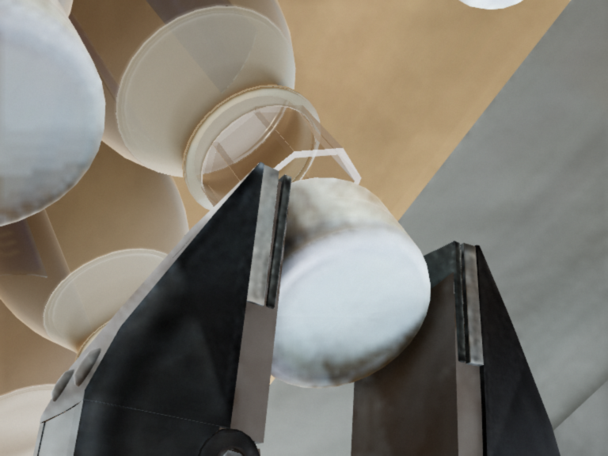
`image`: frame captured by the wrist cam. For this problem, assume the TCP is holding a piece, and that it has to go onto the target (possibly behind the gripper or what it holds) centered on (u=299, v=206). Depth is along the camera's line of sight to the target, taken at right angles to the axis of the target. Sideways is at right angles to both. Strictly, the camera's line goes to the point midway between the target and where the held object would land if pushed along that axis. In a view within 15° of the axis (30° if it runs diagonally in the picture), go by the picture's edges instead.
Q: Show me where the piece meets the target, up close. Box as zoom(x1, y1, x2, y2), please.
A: zoom(140, 90, 420, 370)
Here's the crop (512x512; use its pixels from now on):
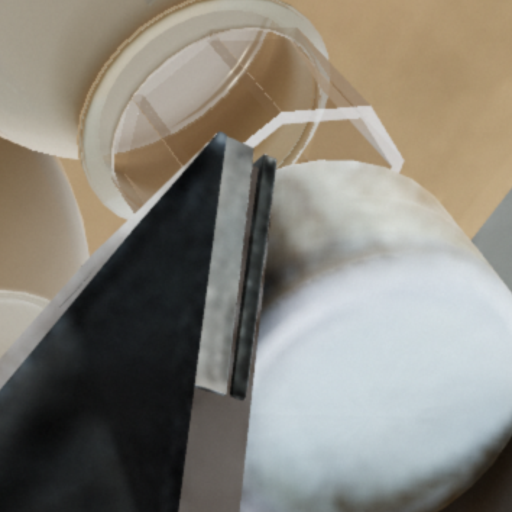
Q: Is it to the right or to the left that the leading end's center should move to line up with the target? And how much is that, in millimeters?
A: 4.0 mm right
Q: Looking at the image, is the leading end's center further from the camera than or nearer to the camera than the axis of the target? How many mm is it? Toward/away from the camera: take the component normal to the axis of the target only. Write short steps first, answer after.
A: Leading end at [312, 307], target at [290, 212]
Gap along the axis ≈ 8.3 mm
Pushed straight on, it lands at [272, 253]
Its miss has a component of 20.8 px further from the camera
Scale that way ≈ 5.98 px/mm
Offset = 20.8 / 5.98 = 3.5 mm
So: 3.5 mm further
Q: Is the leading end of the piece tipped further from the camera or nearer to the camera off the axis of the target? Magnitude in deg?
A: 21 degrees further
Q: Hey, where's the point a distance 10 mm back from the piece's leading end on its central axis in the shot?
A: [342, 363]
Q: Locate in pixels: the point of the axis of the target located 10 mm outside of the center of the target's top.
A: [341, 277]
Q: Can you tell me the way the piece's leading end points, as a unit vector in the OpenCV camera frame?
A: [-0.27, -0.47, 0.84]
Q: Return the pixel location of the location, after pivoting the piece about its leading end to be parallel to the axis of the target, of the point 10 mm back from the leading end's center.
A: [365, 378]
